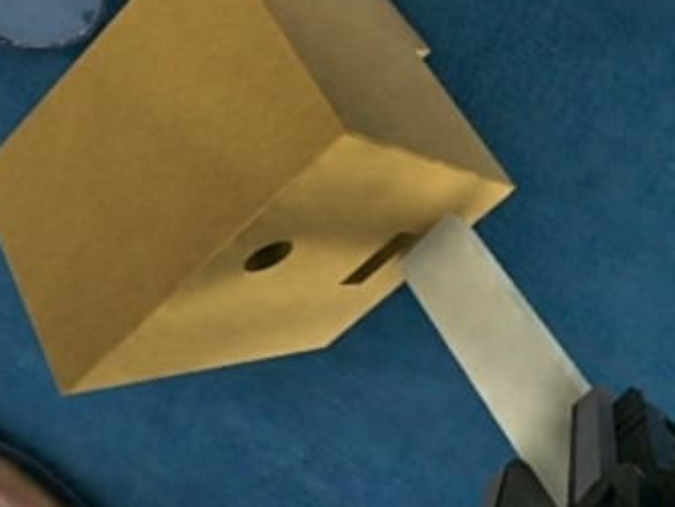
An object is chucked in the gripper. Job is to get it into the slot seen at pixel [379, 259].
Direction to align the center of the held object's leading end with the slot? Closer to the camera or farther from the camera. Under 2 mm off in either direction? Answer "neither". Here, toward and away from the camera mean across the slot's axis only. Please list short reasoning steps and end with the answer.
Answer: Leading end at x=430, y=241, slot at x=379, y=259
Gap along the axis ≈ 1.5 mm
Pushed straight in, it lands at x=427, y=236
Its miss has a component of 6.7 px farther from the camera
Scale that way ≈ 1.32 px/mm
Offset = 6.7 / 1.32 = 5.1 mm
Answer: Closer
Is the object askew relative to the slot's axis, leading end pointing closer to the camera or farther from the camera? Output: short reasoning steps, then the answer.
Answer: If it were straight, the object would be seen about 72° from end-on
It's seen about 62° from end-on
Its rear end leans 72 - 62 = 10° closer to the camera, so its leading end points farther from the camera
Answer: Farther
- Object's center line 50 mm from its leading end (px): x=550, y=413
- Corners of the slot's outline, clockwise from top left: x=338, y=285, x=400, y=231, x=420, y=233, x=360, y=284
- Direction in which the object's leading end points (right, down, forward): [-0.55, -0.70, 0.45]
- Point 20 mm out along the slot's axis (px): x=423, y=329
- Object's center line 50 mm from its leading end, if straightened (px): x=547, y=419
